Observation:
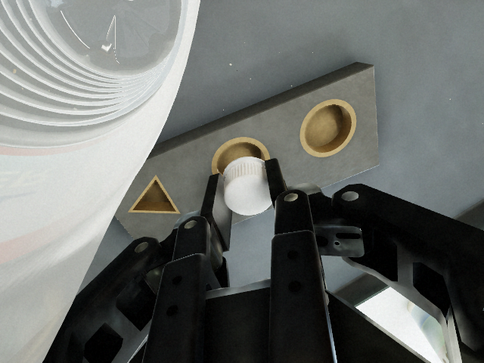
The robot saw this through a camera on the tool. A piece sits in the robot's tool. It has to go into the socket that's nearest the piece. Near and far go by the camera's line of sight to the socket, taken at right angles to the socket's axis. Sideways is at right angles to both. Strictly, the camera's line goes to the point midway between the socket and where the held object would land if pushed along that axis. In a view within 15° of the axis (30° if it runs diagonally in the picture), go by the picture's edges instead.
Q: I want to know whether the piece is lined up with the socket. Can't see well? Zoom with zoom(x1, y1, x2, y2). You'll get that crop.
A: zoom(190, 120, 310, 240)
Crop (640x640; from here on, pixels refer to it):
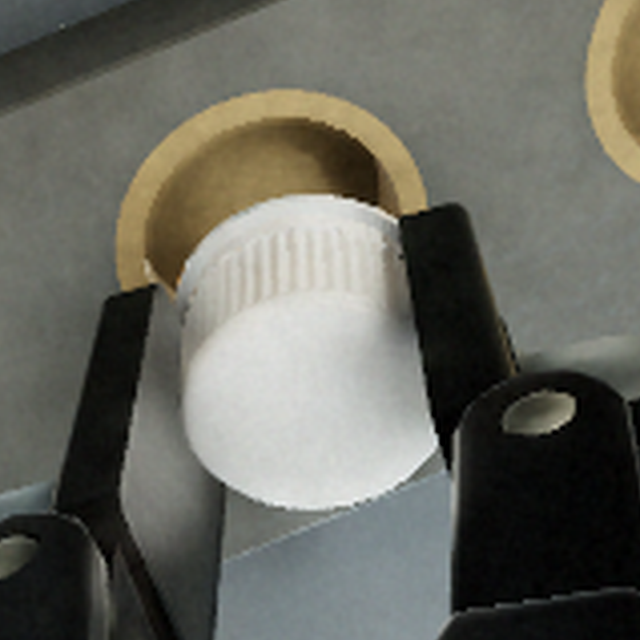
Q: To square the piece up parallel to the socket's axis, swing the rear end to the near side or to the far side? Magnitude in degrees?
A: 2° to the near side
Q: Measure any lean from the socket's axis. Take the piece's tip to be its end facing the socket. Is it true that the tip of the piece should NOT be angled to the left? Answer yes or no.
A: no
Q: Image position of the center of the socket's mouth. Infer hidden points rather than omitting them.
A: (274,242)
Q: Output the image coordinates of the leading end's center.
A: (308,309)
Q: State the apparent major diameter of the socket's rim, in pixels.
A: 264
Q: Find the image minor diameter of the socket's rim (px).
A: 231
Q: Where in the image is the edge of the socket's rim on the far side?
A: (318,343)
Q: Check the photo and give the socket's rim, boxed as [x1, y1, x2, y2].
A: [143, 117, 401, 356]
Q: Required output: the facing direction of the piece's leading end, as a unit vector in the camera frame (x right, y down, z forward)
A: [-0.03, -0.59, 0.81]
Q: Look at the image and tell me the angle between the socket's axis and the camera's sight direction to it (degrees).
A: 29
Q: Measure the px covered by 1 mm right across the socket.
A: 8.8
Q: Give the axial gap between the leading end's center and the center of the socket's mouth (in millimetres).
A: 18
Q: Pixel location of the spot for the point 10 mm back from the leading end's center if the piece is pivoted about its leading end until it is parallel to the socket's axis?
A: (330,360)
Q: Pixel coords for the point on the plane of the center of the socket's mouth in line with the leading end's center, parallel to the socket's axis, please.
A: (274,230)
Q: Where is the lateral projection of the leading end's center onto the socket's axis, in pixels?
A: (309,322)
